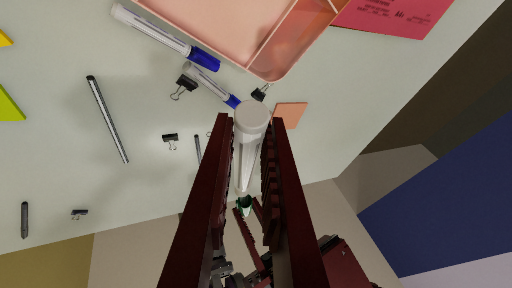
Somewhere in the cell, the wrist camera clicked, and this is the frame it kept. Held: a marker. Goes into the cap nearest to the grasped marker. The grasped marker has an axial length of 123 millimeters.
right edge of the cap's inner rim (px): (251, 199)
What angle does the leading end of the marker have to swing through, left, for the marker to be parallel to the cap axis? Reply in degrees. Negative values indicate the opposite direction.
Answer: -3
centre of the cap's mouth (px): (244, 200)
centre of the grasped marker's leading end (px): (241, 190)
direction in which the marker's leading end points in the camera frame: [-0.10, 0.44, 0.89]
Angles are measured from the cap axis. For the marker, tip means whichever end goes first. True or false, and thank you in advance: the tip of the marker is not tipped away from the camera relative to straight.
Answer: False
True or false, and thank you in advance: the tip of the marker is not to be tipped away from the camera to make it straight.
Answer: True
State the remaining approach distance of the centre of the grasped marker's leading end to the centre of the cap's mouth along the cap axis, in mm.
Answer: Hard to tell at this size: probably 14 to 36 mm. A closer look would settle it.
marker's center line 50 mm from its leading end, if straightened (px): (239, 166)
